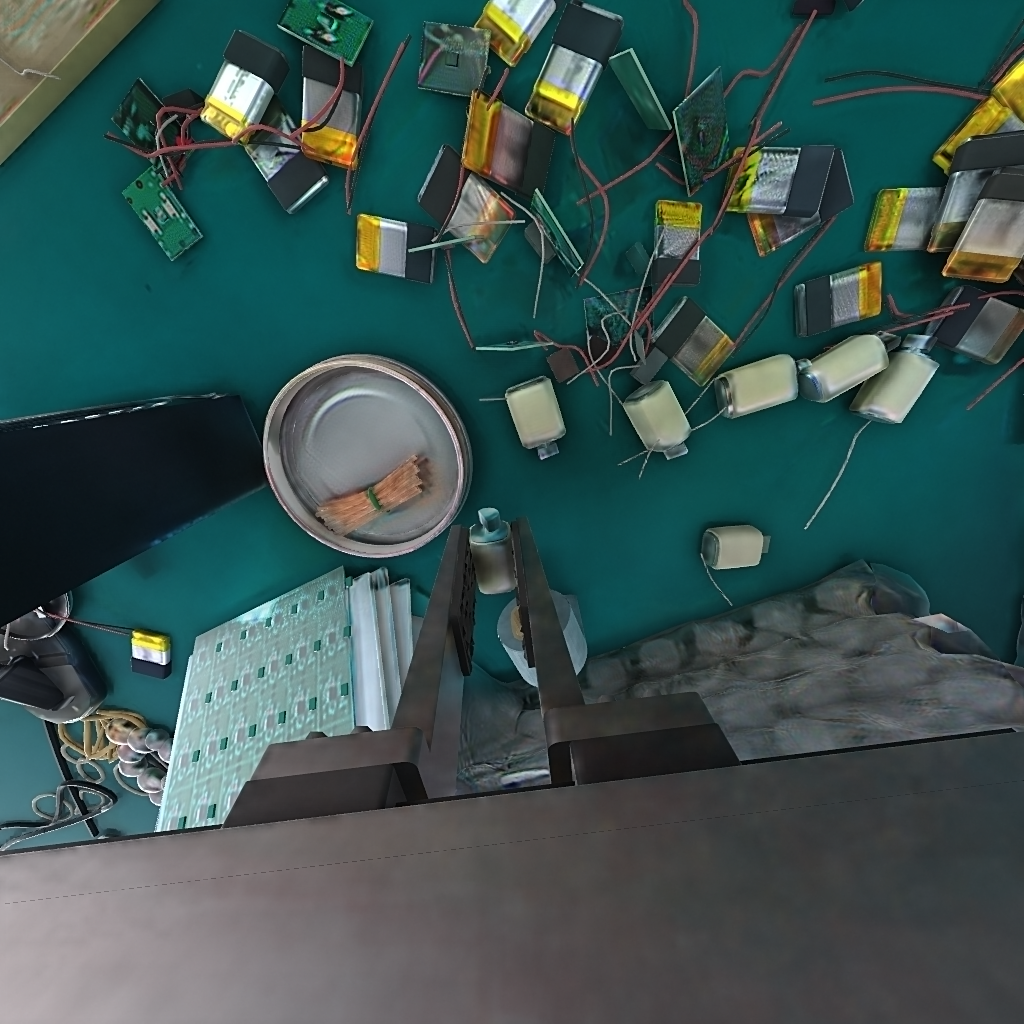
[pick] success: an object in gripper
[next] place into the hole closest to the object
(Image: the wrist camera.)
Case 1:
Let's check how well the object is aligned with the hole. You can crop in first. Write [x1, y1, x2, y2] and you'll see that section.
[410, 490, 590, 670]
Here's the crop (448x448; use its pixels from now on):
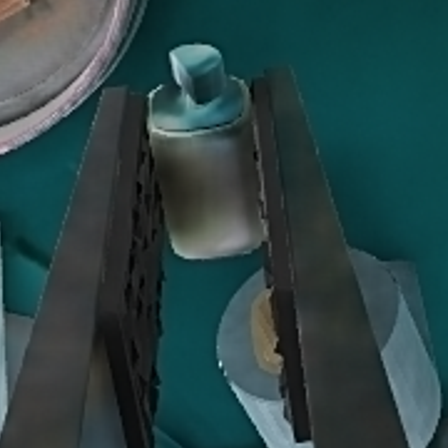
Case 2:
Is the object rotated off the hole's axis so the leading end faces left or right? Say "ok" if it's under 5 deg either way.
Left
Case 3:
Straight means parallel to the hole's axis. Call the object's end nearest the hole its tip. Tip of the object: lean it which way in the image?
Right
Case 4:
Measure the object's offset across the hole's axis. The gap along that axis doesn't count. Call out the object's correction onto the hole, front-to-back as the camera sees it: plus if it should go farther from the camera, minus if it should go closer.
-4.3 mm
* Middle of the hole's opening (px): (305, 318)
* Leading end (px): (219, 232)
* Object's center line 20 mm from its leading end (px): (202, 131)
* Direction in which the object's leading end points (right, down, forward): [0.11, 0.85, 0.52]
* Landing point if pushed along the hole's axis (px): (267, 318)
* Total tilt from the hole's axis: 15 deg
